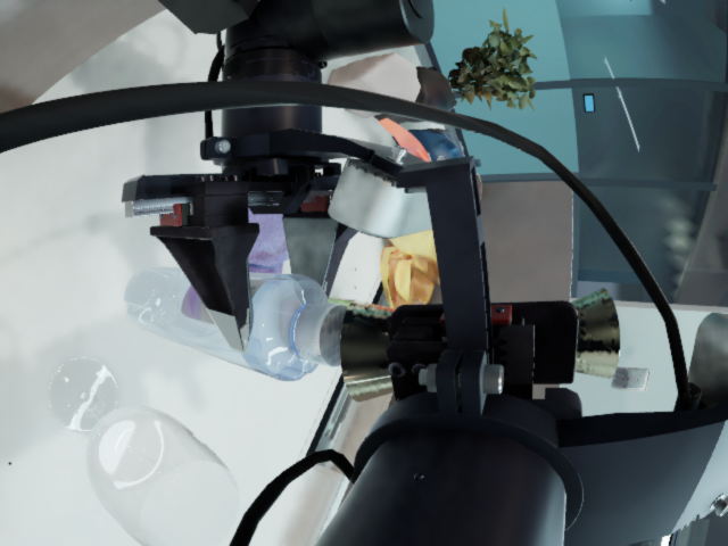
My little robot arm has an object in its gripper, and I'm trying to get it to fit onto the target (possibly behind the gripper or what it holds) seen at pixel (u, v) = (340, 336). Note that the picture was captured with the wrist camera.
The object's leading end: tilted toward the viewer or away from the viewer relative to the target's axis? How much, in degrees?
12° toward
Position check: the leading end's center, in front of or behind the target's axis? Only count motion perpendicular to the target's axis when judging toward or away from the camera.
behind
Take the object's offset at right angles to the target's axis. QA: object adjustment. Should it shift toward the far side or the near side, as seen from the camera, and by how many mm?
Near side, 3.1 mm
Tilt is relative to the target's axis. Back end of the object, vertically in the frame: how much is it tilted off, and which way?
11°, up
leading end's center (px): (360, 351)
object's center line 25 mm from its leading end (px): (407, 349)
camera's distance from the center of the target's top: 19.4 cm
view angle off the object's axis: 70°
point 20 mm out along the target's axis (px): (372, 341)
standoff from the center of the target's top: 11.6 mm
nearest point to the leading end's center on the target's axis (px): (358, 339)
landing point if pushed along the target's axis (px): (341, 347)
